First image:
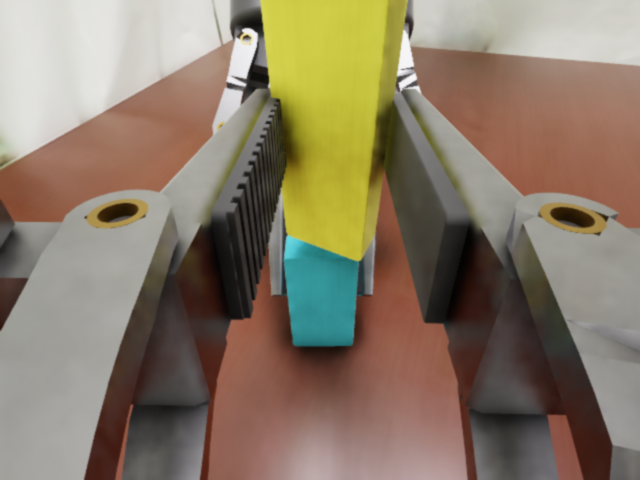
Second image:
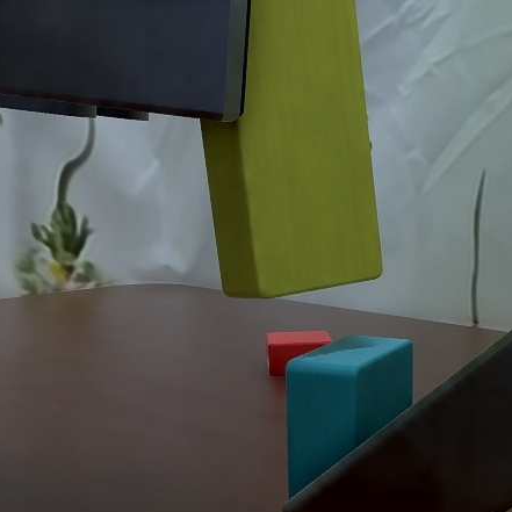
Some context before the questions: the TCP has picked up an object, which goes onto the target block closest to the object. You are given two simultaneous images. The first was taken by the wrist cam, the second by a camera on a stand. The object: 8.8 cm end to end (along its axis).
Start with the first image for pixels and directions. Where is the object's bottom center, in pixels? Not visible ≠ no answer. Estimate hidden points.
(330, 236)
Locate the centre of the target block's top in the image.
(321, 245)
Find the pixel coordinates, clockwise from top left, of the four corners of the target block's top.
(286, 233), (356, 232), (358, 258), (283, 259)
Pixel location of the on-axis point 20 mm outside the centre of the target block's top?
(320, 203)
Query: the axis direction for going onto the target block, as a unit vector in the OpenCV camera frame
[0.02, 0.74, 0.67]
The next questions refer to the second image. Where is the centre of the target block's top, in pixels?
(353, 348)
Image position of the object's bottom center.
(305, 288)
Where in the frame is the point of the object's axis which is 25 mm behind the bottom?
(289, 153)
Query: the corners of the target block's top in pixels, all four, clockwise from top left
(283, 360), (349, 333), (414, 338), (357, 367)
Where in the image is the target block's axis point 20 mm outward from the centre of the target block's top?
(351, 243)
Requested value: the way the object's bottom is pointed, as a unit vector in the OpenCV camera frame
[0.10, 0.98, 0.16]
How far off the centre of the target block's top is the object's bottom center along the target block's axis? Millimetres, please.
11.7 mm
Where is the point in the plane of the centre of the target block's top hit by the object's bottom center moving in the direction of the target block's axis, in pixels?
(307, 349)
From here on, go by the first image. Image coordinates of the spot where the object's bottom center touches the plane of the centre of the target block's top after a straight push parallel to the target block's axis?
(330, 259)
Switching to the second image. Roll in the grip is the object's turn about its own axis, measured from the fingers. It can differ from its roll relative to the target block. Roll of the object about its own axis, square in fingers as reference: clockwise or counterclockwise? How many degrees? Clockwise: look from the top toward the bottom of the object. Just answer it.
clockwise, 25°
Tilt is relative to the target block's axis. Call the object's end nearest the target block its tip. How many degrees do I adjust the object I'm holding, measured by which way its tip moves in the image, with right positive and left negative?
-5°
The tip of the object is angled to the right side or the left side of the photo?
It is angled to the right side.
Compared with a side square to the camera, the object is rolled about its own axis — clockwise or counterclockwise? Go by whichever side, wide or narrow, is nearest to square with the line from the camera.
counterclockwise
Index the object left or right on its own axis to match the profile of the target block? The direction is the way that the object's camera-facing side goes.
right
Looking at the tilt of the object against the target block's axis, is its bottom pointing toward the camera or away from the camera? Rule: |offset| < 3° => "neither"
neither
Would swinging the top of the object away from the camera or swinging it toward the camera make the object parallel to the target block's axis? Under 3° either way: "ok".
ok
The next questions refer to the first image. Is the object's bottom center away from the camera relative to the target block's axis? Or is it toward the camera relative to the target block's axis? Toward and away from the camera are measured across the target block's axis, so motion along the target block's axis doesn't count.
toward
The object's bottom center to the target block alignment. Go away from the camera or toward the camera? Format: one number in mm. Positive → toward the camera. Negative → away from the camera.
-8.0
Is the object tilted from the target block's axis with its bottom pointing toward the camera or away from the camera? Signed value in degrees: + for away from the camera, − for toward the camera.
6
